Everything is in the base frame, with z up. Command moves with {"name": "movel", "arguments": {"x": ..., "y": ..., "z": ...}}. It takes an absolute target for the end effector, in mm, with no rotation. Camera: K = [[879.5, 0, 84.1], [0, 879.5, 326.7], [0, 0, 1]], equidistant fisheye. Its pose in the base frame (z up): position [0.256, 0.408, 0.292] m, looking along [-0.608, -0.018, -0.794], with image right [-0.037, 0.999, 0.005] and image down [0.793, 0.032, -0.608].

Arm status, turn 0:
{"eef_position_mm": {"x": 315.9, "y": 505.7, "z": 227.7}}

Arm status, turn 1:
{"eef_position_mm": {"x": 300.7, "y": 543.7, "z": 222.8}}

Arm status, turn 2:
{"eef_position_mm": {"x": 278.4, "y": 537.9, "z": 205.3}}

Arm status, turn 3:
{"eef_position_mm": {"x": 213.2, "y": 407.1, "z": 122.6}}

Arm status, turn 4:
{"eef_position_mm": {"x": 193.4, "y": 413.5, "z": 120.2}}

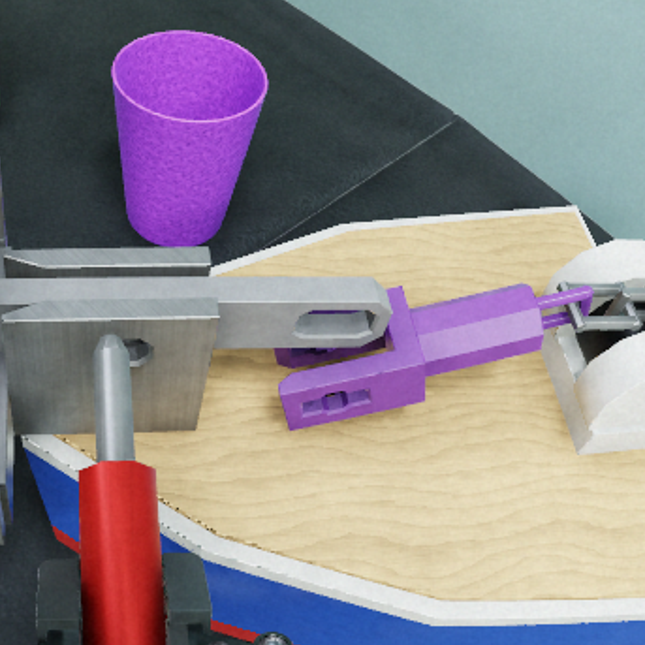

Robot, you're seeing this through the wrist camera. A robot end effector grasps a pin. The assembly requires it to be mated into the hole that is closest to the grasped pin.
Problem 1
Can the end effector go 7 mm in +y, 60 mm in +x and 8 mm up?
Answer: {"name": "movel", "arguments": {"x": 253.4, "y": 420.5, "z": 128.2}}
